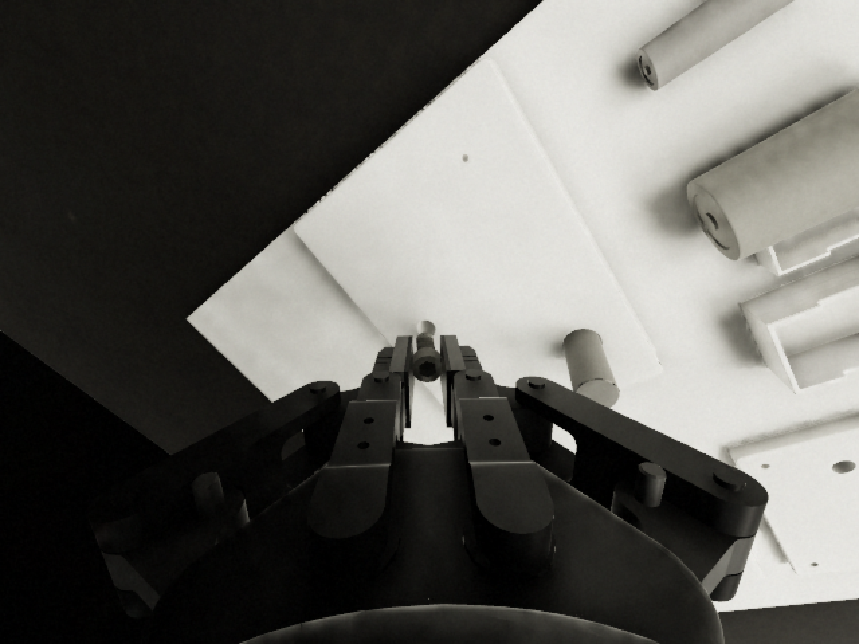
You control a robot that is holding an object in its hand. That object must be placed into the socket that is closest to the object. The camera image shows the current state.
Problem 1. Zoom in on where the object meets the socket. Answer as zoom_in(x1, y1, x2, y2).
zoom_in(360, 270, 500, 410)
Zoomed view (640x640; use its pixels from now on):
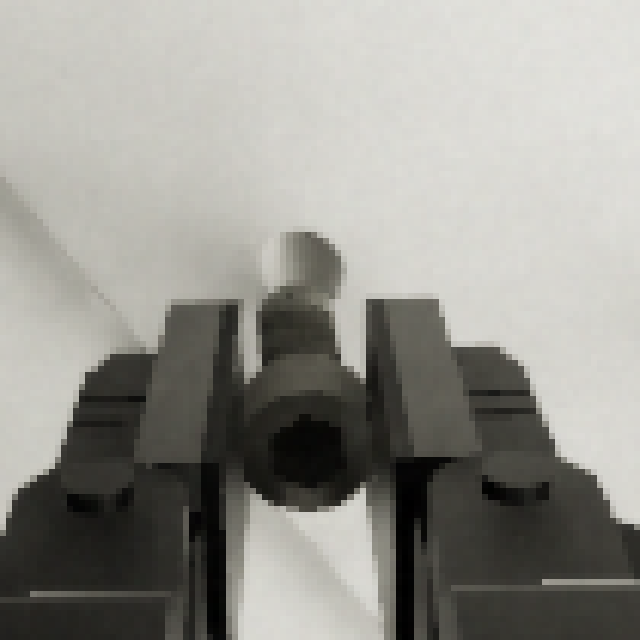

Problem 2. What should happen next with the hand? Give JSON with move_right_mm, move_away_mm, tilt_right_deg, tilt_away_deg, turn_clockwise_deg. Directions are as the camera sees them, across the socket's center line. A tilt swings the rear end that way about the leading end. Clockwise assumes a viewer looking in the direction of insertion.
{"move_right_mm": -1.4, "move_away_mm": -2.4, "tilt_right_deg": -11, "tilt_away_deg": 11, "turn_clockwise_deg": 0}
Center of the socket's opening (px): [302, 267]
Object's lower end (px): [296, 318]
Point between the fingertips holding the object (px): [306, 425]
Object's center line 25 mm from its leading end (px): [306, 435]
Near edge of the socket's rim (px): [315, 234]
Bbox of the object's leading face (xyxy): [257, 283, 334, 352]
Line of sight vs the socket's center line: 33°
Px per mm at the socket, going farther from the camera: 7.8
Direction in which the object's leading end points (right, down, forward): [-0.05, -0.39, 0.92]
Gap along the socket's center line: 6 mm
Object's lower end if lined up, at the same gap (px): [291, 295]
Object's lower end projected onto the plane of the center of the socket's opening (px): [307, 289]
